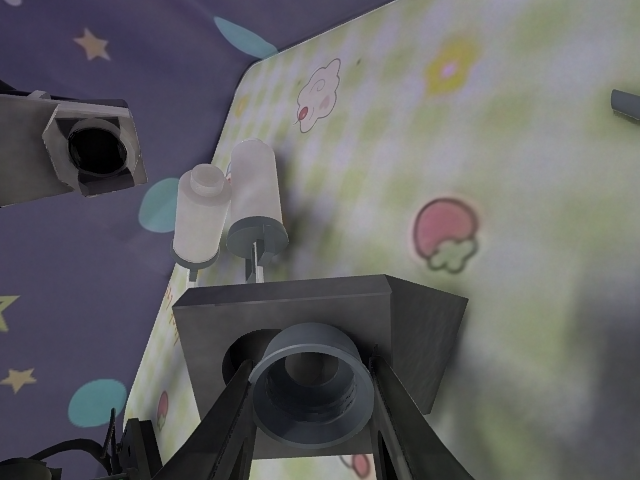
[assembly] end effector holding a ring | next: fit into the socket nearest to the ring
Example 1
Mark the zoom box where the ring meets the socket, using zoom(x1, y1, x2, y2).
zoom(170, 160, 490, 480)
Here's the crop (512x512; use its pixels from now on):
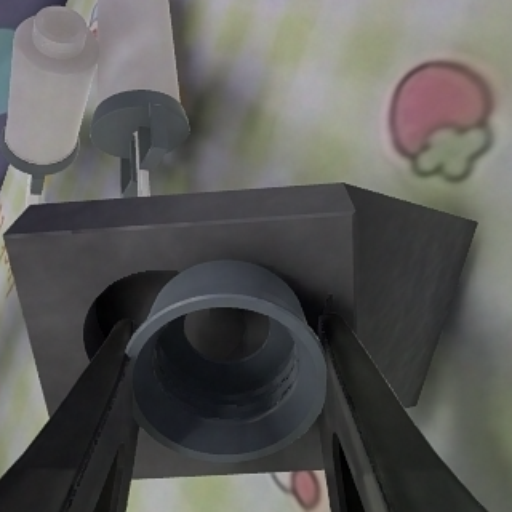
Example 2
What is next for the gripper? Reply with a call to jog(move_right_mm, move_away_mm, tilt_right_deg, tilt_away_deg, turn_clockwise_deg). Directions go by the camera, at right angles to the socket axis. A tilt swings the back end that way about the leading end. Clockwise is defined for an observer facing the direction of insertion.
jog(-11.9, 7.0, -1, 0, 0)
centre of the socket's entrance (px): [165, 341]
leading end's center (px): [227, 324]
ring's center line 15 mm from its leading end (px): [225, 383]
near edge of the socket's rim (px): [173, 270]
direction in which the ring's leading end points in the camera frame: [0.00, -0.30, 0.95]
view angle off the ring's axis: 39°
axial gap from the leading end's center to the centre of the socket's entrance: 1.3 mm
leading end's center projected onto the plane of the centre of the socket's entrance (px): [227, 320]
